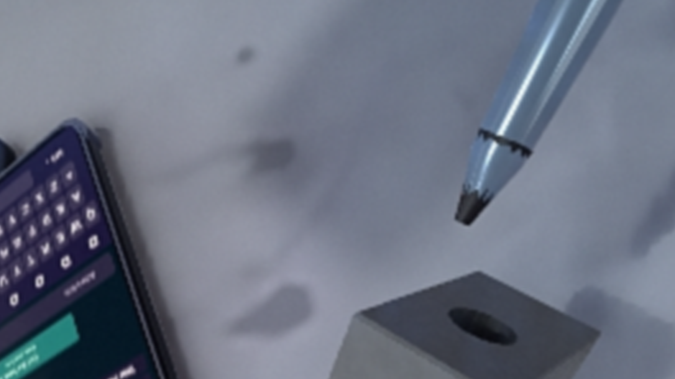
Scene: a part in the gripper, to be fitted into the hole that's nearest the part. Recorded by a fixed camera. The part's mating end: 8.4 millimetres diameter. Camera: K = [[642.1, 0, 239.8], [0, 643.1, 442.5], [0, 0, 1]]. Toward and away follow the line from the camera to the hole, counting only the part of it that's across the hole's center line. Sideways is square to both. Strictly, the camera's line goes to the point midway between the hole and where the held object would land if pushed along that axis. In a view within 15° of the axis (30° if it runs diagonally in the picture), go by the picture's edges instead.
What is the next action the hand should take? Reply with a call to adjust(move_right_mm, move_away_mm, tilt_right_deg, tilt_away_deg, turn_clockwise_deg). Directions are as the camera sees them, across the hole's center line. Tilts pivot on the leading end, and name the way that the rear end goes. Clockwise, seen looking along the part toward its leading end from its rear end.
adjust(8.3, -2.0, -3, -11, 0)

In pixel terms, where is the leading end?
(461, 222)

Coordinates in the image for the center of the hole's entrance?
(482, 325)

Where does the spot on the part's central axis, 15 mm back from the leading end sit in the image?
(526, 101)

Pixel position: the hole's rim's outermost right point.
(518, 340)

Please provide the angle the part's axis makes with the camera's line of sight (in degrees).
87.9

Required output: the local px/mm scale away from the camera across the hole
2.6

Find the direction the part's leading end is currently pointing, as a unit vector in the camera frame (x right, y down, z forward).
[-0.36, 0.82, 0.45]

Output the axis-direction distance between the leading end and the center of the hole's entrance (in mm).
10.7

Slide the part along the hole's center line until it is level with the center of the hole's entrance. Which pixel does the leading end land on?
(427, 297)

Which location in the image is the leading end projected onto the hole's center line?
(522, 250)

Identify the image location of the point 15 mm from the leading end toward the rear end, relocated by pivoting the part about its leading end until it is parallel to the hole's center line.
(519, 97)

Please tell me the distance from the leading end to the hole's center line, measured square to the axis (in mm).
8.6

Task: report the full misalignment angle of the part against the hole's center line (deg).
11.3
